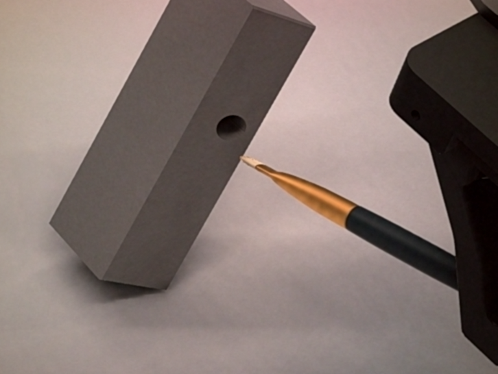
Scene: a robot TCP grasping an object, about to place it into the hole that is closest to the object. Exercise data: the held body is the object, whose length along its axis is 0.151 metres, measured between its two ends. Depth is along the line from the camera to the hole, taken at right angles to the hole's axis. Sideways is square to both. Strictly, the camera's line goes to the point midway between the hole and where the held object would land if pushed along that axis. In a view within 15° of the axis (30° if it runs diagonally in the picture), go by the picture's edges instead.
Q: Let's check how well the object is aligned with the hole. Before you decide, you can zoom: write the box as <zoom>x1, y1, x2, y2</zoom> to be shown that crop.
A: <zoom>180, 100, 340, 260</zoom>
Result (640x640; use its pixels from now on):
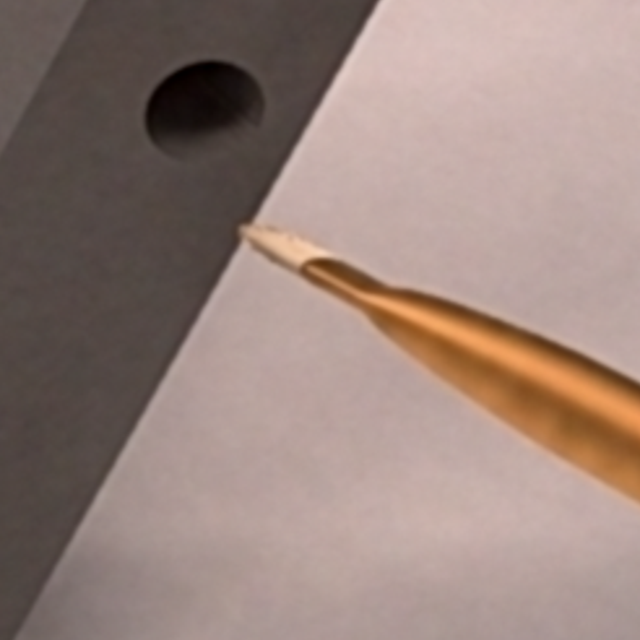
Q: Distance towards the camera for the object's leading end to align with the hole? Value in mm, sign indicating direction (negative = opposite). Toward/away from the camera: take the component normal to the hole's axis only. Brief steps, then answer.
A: Leading end at [245, 228], hole at [204, 111]
Gap along the axis ≈ 11.2 mm
Pushed straight in, it lands at [159, 147]
Its miss has a component of 9.2 px closer to the camera
Scale that way ≈ 9.17 px/mm
Offset = 9.2 / 9.17 = 1.0 mm
So: -1.0
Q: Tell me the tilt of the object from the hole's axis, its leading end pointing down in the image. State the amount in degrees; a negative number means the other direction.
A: +12
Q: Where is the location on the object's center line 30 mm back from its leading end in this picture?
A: [559, 398]
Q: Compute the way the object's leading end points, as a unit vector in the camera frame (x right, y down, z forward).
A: [-0.72, -0.40, 0.56]
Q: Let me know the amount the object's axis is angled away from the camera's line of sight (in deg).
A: 55 degrees
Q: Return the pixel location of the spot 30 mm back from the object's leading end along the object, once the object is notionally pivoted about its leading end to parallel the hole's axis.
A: [488, 455]
